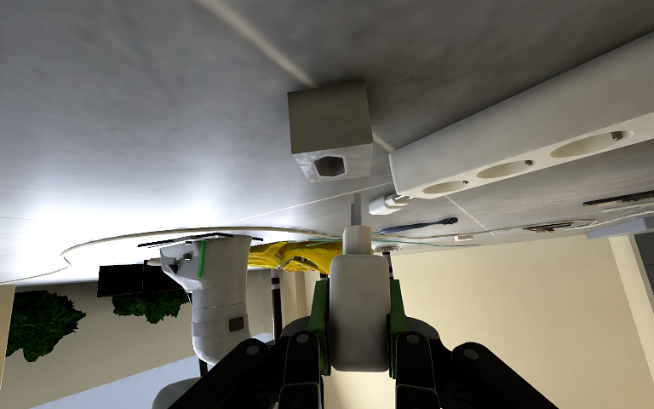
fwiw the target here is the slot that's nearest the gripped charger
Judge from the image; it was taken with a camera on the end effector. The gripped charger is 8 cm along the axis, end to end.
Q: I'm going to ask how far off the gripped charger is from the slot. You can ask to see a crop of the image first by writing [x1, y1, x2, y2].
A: [180, 59, 530, 409]
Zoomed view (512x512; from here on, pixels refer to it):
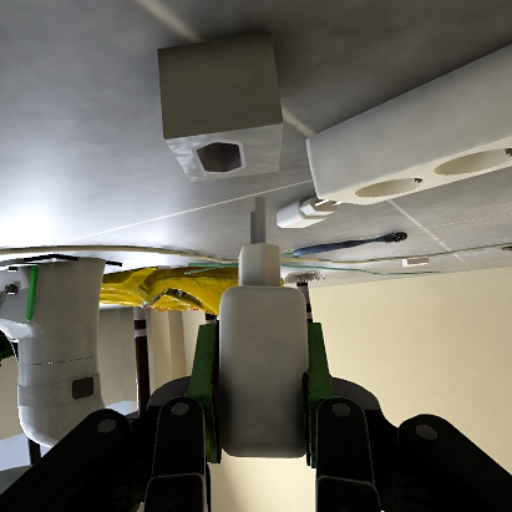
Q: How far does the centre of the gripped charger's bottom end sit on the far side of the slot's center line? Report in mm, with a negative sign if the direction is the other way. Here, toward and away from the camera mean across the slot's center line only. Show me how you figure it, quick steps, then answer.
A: Leading end at (257, 205), slot at (220, 158)
Gap along the axis ≈ 20.1 mm
Pushed straight in, it lands at (251, 155)
Its miss has a component of 0.0 px towards the camera
Scale that way ≈ 0.9 px/mm
Offset = 0.0 / 0.9 = 0.0 mm
Answer: 0.0
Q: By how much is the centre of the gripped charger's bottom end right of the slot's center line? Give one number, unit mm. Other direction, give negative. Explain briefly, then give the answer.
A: Leading end at (257, 205), slot at (220, 158)
Gap along the axis ≈ 20.1 mm
Pushed straight in, it lands at (251, 155)
Its miss has a component of 31.2 px right
Scale that way ≈ 2.59 px/mm
Offset = 31.2 / 2.59 = 12.0 mm
Answer: 12.0
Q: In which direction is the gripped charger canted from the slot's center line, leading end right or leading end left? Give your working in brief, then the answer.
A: Leading end at (257, 205)
50 mm back along its center line: (258, 345)
If it were straight, that would be at (274, 344)
The difference has a component of 15.3 px left
At about 2.9 px/mm, that's 15.3 / 2.9 = 5.3 mm
Its tail end leans asin(5.3 / 50) = 6° that way, so its leading end points right
Answer: right
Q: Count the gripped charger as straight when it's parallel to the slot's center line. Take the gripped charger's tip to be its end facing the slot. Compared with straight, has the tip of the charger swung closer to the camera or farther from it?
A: farther
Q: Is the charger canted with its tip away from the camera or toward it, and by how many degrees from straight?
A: Tip away from the camera, 4°
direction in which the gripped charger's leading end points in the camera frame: [0.02, -0.96, 0.28]
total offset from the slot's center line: 12.1 mm
